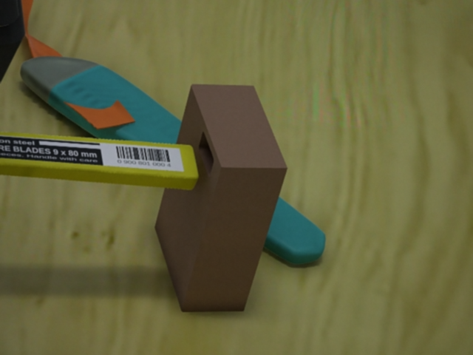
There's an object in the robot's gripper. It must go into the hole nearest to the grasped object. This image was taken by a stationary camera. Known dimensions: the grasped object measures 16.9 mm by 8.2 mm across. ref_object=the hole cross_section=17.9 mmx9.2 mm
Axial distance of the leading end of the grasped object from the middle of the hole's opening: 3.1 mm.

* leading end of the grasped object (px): (193, 167)
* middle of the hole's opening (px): (206, 154)
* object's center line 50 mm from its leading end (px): (68, 158)
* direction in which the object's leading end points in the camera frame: [0.93, 0.07, 0.36]
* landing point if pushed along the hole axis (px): (201, 167)
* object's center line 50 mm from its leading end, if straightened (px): (66, 166)
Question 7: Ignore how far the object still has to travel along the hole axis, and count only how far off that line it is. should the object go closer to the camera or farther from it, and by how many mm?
closer to the camera, 6 mm
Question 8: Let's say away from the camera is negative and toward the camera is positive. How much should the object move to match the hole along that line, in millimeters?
+6 mm
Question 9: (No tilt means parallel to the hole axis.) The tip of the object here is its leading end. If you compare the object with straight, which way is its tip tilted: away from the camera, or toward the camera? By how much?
Away from the camera, 1.8 degrees
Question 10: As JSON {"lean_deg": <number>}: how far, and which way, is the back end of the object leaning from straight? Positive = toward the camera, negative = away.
{"lean_deg": 1.8}
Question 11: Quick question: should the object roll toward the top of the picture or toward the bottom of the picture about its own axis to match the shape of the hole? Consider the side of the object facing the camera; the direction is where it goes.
up
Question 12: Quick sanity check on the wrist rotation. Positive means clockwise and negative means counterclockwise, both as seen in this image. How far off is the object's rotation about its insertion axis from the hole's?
11.5°
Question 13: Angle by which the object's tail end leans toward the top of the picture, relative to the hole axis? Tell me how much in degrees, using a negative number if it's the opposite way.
3.5
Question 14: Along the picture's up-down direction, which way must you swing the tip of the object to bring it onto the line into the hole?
Upward
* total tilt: 3.9 degrees
